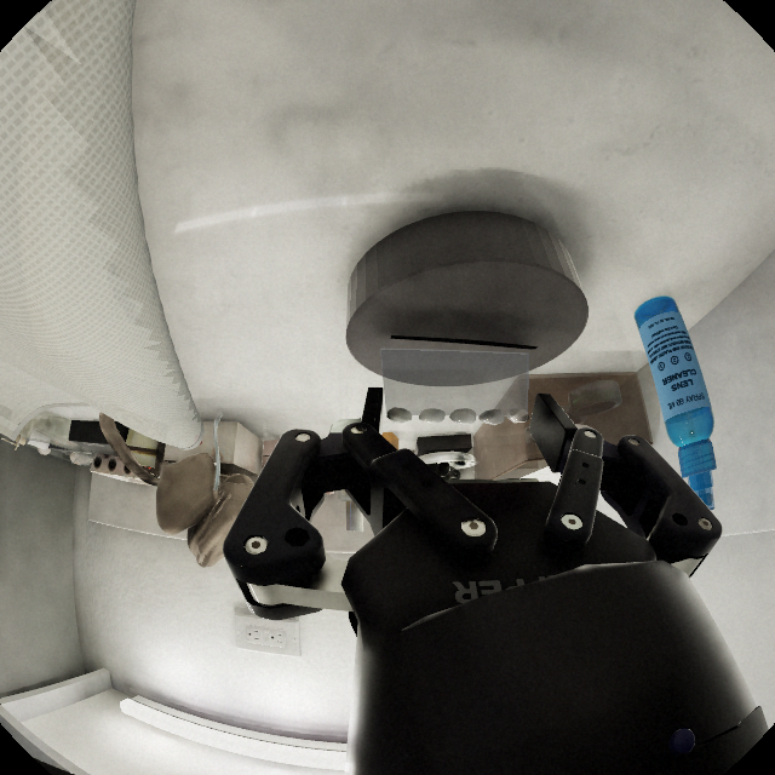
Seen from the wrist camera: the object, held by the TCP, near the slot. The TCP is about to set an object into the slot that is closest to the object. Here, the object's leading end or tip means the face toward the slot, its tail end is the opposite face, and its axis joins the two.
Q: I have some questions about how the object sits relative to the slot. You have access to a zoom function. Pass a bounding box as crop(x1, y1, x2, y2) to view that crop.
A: crop(280, 230, 560, 510)
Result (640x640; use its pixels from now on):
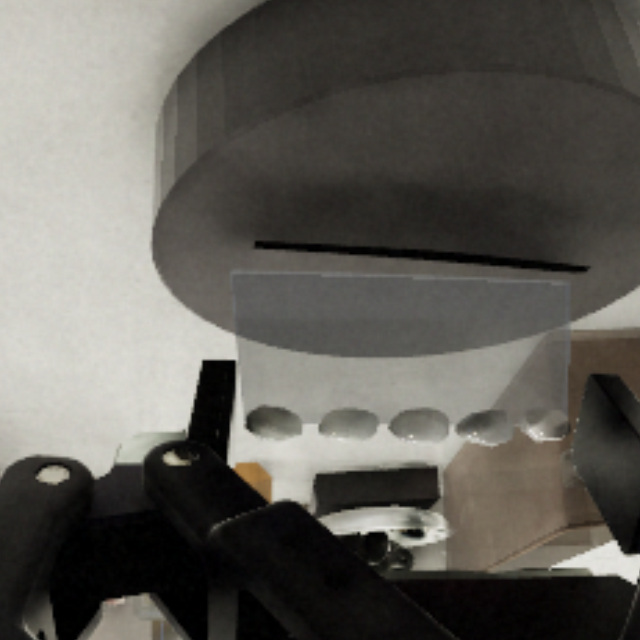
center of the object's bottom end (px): (412, 275)
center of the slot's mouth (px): (435, 255)
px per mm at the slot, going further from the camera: 2.2
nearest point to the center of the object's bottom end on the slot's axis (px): (437, 272)
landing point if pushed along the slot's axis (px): (409, 258)
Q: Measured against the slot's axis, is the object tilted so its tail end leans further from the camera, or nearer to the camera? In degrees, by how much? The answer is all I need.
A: further, 8 deg
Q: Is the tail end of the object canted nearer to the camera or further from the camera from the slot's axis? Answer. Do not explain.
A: further
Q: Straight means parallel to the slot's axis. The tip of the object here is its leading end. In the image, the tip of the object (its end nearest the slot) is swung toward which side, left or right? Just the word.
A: right
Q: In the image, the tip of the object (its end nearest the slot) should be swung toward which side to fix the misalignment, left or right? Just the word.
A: left
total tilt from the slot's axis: 8 deg
